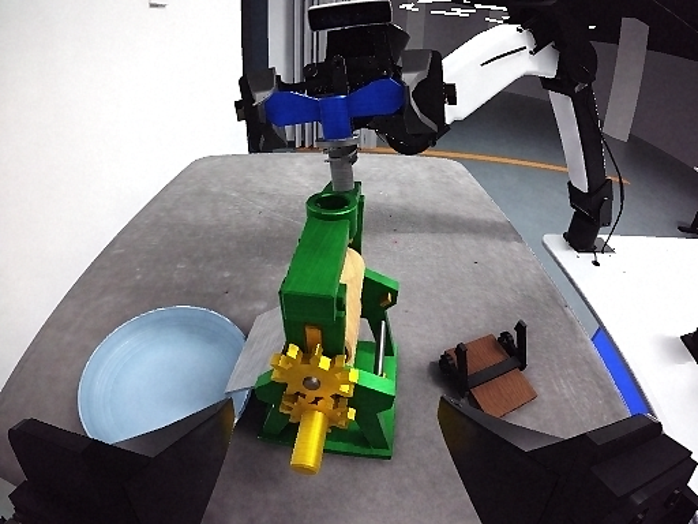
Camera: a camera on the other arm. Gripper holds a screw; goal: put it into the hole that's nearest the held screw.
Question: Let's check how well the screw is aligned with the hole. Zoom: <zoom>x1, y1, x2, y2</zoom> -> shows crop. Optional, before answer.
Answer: <zoom>290, 120, 430, 260</zoom>
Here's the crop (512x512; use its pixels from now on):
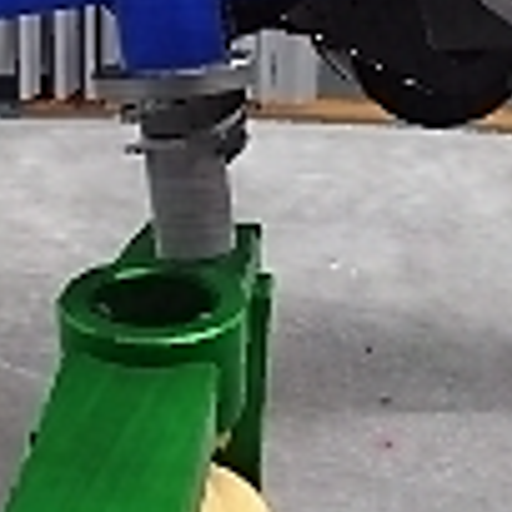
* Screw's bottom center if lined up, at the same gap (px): (153, 249)
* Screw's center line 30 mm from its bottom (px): (174, 64)

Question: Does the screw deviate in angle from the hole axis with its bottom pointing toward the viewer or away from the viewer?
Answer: Toward
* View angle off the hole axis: 64 degrees
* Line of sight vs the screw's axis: 74 degrees
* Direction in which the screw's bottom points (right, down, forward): [0.11, 0.87, 0.48]
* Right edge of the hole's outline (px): (217, 297)

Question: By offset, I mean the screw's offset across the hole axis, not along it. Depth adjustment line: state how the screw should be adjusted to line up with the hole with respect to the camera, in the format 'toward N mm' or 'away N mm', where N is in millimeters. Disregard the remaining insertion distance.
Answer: away 3.1 mm
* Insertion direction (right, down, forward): [-0.03, 0.81, 0.59]
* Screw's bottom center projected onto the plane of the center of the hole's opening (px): (196, 306)
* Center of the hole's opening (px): (153, 296)

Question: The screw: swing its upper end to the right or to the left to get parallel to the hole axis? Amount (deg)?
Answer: Right, 8 degrees

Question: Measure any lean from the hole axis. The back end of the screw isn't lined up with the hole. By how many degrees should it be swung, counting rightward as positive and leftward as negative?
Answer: +8°
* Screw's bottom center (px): (197, 258)
